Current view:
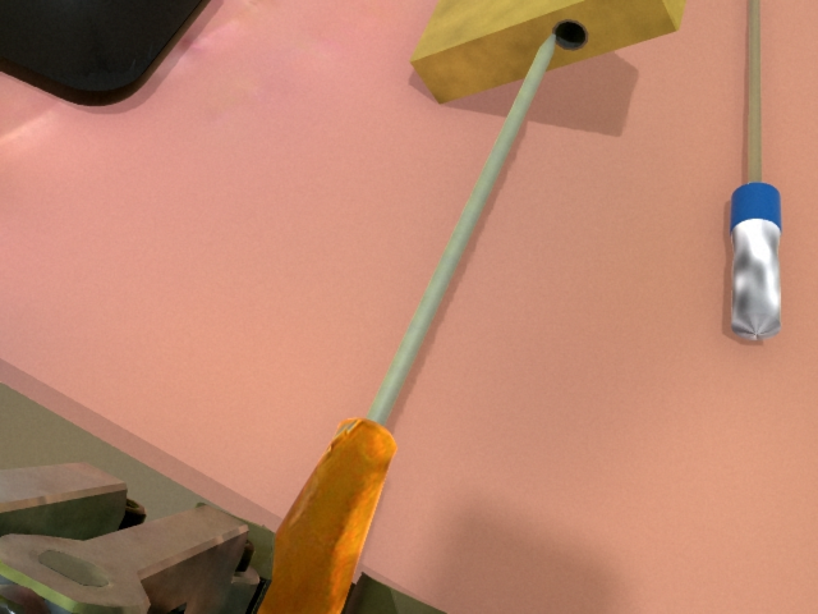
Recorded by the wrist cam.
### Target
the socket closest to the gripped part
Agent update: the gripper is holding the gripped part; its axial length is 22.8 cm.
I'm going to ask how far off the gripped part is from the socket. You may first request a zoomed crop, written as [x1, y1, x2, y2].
[470, 0, 600, 130]
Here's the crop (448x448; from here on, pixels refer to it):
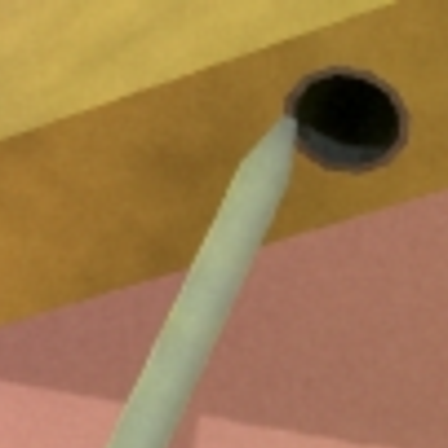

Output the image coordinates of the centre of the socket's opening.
(346, 120)

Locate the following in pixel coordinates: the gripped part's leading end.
(287, 124)

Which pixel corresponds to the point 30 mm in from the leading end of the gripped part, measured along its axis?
(184, 344)

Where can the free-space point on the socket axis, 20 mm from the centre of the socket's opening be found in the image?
(292, 273)

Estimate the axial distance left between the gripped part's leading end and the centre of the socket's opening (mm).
3.6 mm

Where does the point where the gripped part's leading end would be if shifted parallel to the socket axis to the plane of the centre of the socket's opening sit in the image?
(297, 98)

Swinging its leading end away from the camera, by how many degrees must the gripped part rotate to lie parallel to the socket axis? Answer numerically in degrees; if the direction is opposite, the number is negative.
-2

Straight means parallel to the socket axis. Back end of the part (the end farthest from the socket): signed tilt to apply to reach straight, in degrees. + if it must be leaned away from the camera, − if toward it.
2°

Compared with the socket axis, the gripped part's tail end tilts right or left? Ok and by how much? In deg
Left, 3 degrees

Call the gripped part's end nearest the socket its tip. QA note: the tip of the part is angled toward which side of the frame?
Right

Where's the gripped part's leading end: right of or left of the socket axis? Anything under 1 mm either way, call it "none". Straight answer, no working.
Left

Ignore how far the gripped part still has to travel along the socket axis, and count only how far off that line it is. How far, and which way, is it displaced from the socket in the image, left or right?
4.5 mm left

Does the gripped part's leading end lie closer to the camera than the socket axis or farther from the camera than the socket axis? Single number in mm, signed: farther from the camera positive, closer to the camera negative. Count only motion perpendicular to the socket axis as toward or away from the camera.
-0.6

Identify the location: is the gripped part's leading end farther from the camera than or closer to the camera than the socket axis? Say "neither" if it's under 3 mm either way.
neither
